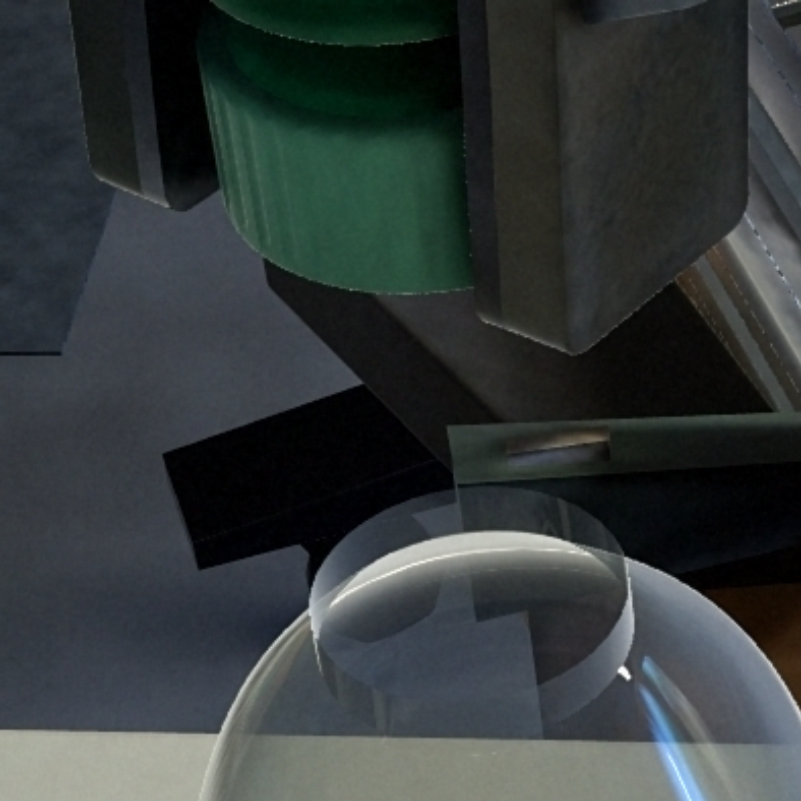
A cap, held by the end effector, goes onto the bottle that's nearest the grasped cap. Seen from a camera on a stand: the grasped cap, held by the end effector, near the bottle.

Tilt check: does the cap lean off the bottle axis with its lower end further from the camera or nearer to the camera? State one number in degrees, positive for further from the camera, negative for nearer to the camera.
0

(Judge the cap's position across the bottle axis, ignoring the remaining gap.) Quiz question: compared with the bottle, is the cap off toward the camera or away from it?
Away from it

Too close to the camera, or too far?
Too far.

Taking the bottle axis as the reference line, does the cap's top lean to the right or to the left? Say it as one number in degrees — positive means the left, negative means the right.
0

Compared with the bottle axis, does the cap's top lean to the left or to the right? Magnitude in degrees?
0°

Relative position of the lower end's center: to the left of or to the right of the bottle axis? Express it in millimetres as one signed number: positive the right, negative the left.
+2

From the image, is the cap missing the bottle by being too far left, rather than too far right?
No
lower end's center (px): [439, 159]
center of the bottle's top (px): [474, 634]
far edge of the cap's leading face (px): [421, 37]
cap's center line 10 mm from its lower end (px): [421, 35]
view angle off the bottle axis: 48°
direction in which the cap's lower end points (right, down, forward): [0.14, 0.73, 0.67]
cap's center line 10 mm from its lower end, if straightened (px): [422, 34]
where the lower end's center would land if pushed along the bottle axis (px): [497, 576]
